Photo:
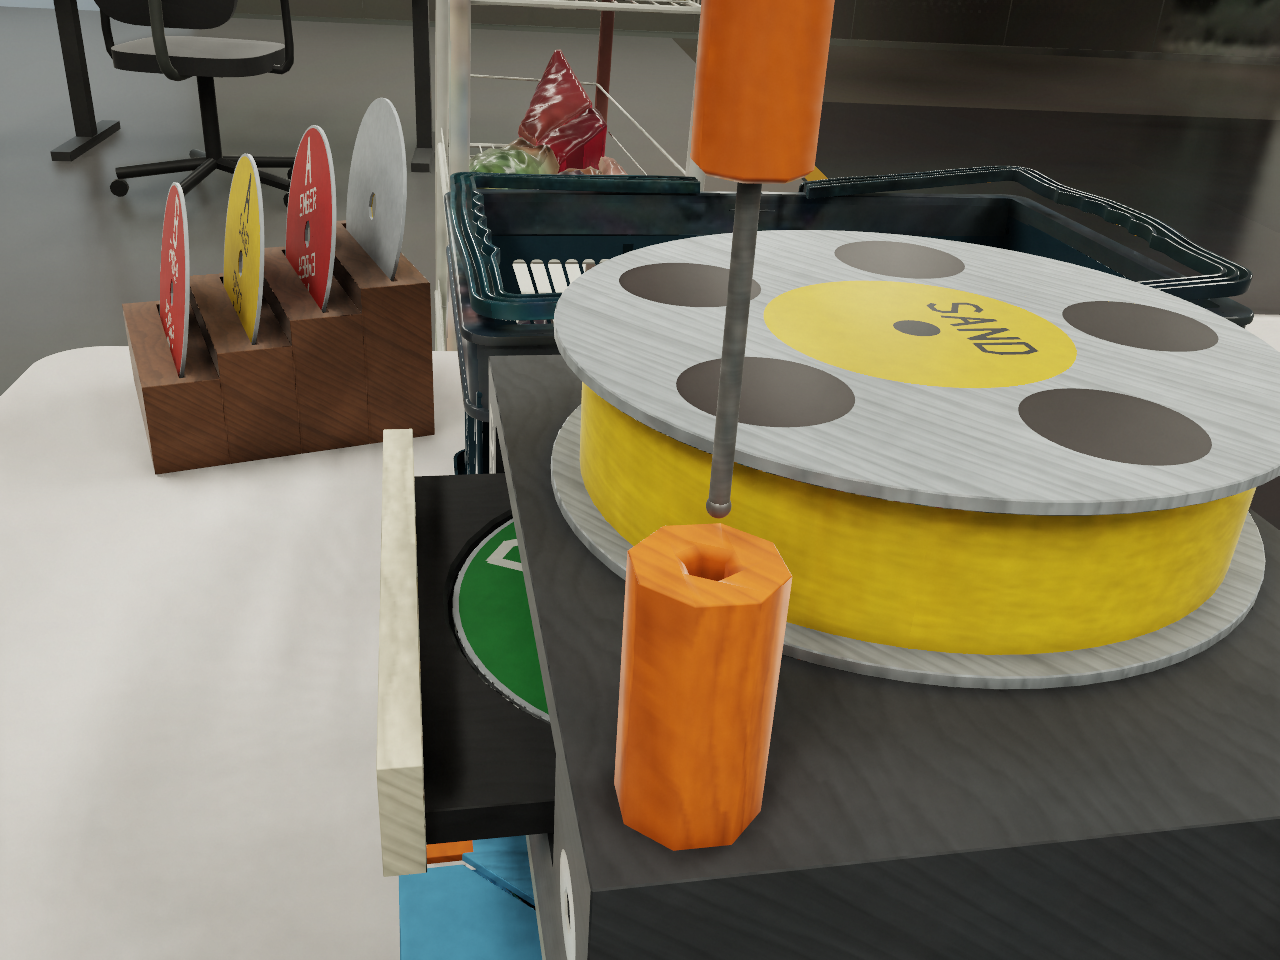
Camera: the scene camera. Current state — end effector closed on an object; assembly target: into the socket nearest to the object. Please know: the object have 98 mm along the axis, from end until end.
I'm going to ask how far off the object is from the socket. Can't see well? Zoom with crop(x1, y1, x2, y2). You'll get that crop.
crop(550, 320, 880, 650)
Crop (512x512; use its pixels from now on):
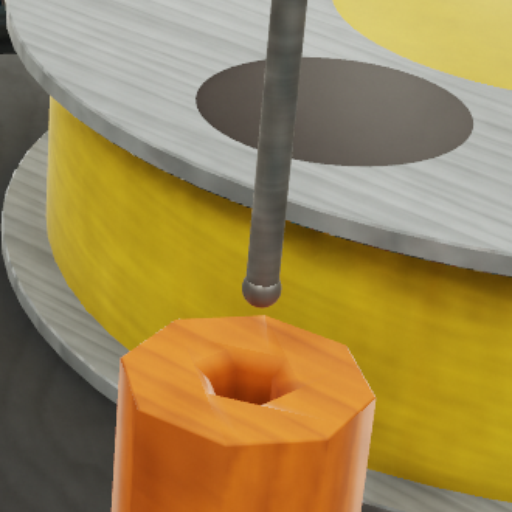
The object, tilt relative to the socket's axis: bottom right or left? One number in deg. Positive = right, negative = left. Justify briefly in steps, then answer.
Bottom at (260, 305)
20 mm back along its center line: (279, 101)
If it were straight, that would be at (279, 101)
The difference has a component of 0.2 px left
At about 11.73 px/mm, that's 0.2 / 11.73 = 0.0 mm
Its rear end leans asin(0.0 / 20) = 0° that way
Answer: 0
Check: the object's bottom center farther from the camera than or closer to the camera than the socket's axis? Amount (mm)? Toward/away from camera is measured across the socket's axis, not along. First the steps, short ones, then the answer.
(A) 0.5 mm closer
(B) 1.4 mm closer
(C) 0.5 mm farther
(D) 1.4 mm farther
Bottom at (260, 305), socket at (247, 375)
Gap along the axis ≈ 6.6 mm
Pushed straight in, it lands at (253, 368)
Its miss has a component of 7.9 px farther from the camera
Scale that way ≈ 5.61 px/mm
Offset = 7.9 / 5.61 = 1.4 mm
Answer: D
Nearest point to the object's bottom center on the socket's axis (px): (253, 312)
